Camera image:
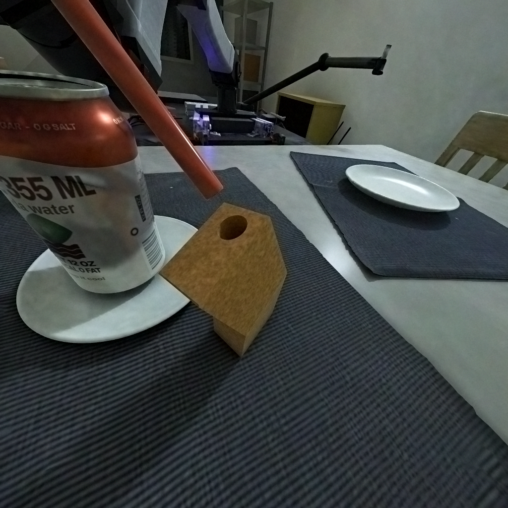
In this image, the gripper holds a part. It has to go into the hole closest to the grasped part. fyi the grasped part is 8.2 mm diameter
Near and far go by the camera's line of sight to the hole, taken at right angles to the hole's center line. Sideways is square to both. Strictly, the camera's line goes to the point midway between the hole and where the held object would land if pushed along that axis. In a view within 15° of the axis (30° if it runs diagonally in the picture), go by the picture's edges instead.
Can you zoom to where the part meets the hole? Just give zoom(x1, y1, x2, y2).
zoom(130, 110, 270, 250)
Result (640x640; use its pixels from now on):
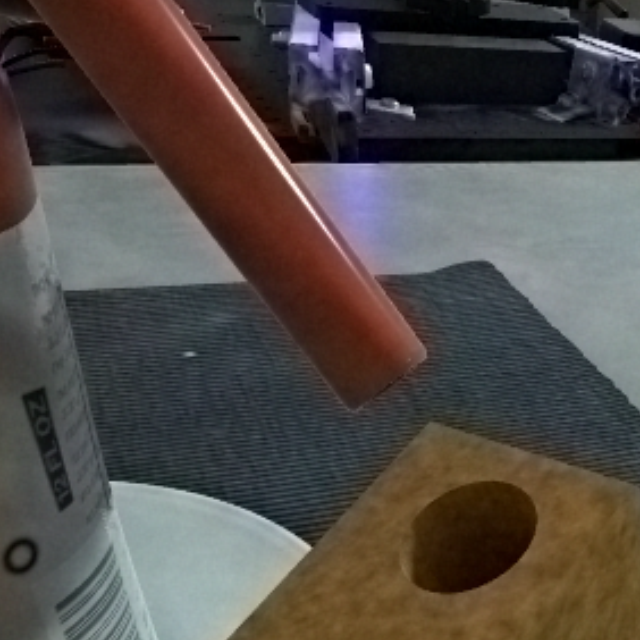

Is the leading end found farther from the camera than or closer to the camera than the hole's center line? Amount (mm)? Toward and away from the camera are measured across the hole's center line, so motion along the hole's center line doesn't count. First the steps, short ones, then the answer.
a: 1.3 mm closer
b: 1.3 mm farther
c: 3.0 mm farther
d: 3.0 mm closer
Leading end at (390, 385), hole at (467, 534)
Gap along the axis ≈ 15.8 mm
Pushed straight in, it lands at (462, 513)
Its miss has a component of 20.7 px farther from the camera
Scale that way ≈ 6.92 px/mm
Offset = 20.7 / 6.92 = 3.0 mm
Final answer: c

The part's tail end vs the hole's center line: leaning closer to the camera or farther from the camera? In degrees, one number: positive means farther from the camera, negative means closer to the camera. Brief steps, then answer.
If it were straight, the part would be seen about 59° from end-on
It's seen about 92° from end-on
Its tail end leans 92 - 59 = 33° farther from the camera, so its leading end points closer to the camera
Final answer: 33

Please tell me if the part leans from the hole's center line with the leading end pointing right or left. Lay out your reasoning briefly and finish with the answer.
Leading end at (390, 385)
20 mm back along its center line: (220, 159)
If it were straight, that would be at (252, 139)
The difference has a component of 39.4 px left
At about 14.26 px/mm, that's 39.4 / 14.26 = 2.8 mm
Its tail end leans asin(2.8 / 20) = 8° that way, so its leading end points right
Final answer: right

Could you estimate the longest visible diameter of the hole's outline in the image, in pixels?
147

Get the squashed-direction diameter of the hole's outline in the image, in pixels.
99

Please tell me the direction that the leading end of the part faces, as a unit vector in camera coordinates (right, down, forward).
[0.57, 0.75, 0.32]
